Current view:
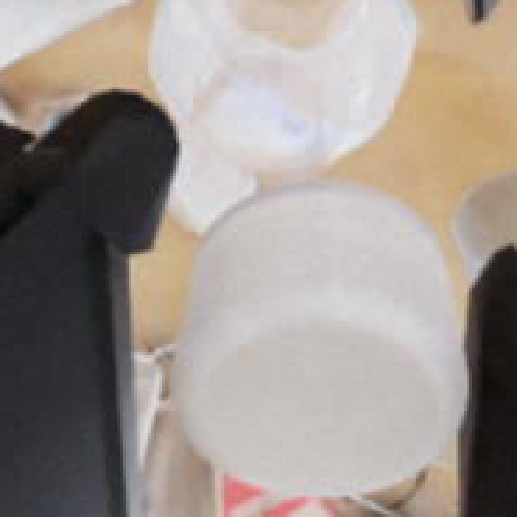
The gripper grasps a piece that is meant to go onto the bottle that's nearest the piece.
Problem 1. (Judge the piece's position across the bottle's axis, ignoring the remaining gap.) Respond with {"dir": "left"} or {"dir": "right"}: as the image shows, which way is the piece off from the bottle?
{"dir": "right"}
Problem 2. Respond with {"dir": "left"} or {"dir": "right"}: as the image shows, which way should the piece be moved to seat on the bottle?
{"dir": "left"}
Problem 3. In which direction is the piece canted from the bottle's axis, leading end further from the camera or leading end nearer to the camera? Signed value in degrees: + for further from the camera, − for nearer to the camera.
-4
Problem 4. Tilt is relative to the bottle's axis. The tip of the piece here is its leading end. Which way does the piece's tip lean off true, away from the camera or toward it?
Toward
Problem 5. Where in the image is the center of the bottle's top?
(257, 145)
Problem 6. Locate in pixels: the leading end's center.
(318, 281)
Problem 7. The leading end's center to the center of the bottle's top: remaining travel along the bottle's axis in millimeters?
35 mm
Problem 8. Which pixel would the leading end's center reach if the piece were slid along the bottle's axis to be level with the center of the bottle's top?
(315, 144)
